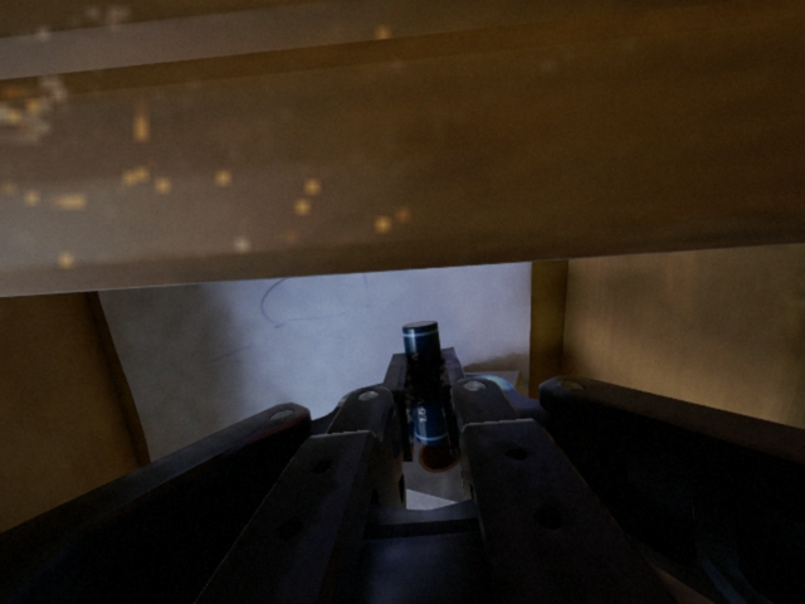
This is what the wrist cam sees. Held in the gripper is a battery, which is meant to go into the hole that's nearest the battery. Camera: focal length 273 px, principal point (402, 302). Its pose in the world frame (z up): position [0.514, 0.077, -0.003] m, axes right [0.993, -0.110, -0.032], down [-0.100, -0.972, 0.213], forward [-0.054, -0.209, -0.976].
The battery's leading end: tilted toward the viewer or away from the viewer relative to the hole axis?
Toward
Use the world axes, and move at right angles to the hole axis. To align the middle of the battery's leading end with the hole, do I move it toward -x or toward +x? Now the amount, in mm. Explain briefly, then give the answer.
Move to the right ≈ 0.8 mm, along [0.95, 0.24, -0.19]
Move away from the viewer ≈ 2.2 mm, along [-0.18, -0.05, -0.98]
x: 0.8 × 0.95 + 2.2 × -0.18 = 0.4 mm
Final answer: +x, 0.4 mm
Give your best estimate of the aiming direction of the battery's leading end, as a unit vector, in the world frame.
[0.03, -0.99, 0.12]
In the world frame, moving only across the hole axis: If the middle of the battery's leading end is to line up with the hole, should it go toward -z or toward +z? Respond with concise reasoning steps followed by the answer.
Move to the right ≈ 0.8 mm, along [0.95, 0.24, -0.19]
Move away from the viewer ≈ 2.2 mm, along [-0.18, -0.05, -0.98]
z: 0.8 × -0.19 + 2.2 × -0.98 = -2.3 mm
Final answer: -z
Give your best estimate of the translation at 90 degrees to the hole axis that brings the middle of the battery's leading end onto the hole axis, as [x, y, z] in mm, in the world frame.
[0.3, 0.1, -2.3]
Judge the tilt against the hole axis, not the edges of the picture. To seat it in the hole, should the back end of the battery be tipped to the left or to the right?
left
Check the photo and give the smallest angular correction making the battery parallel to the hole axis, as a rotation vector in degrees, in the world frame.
[7, 2, 13]
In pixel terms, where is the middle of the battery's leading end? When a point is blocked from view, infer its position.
(433, 437)
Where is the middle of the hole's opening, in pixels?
(440, 451)
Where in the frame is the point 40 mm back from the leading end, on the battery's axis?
(420, 343)
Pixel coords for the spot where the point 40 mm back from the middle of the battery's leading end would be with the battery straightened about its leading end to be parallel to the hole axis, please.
(398, 352)
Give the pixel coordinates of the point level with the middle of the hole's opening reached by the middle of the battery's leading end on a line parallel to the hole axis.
(440, 456)
